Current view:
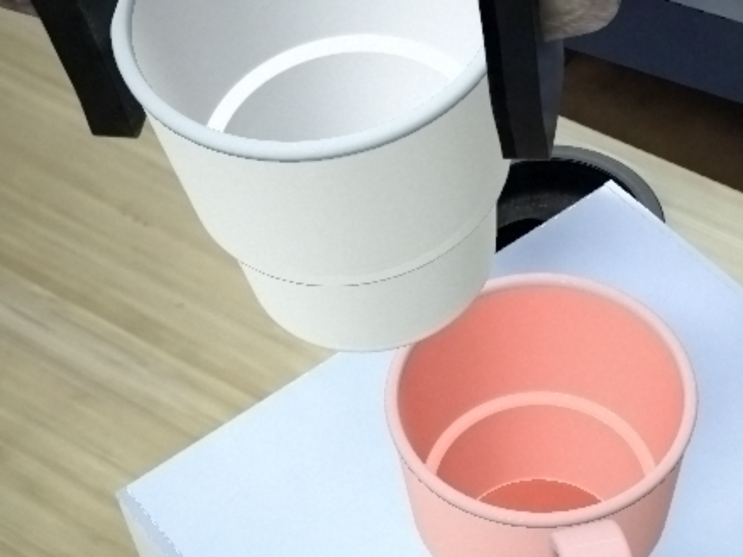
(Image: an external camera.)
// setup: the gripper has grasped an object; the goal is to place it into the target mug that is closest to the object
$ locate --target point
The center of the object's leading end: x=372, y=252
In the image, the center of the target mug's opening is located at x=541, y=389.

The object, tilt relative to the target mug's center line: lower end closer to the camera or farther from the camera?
farther
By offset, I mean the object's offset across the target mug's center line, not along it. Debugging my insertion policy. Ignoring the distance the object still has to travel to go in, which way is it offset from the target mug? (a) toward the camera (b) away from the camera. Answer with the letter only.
b
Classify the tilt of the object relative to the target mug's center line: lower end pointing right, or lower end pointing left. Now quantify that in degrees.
3° right
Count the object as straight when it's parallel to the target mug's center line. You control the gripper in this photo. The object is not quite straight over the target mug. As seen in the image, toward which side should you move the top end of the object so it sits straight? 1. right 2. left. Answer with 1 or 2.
1
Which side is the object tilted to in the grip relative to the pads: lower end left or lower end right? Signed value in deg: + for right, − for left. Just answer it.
-1
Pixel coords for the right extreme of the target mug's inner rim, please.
x=684, y=380
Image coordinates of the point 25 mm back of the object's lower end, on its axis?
x=352, y=168
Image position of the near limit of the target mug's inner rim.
x=552, y=511
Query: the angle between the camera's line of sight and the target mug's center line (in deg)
37
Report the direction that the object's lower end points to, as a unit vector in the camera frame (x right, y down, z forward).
[0.07, 0.51, 0.86]
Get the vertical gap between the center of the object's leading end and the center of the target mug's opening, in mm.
27.7
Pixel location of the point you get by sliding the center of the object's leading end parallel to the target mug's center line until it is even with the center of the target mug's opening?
x=384, y=344
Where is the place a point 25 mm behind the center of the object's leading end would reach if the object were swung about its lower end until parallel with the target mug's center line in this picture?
x=361, y=157
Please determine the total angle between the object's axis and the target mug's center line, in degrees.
6
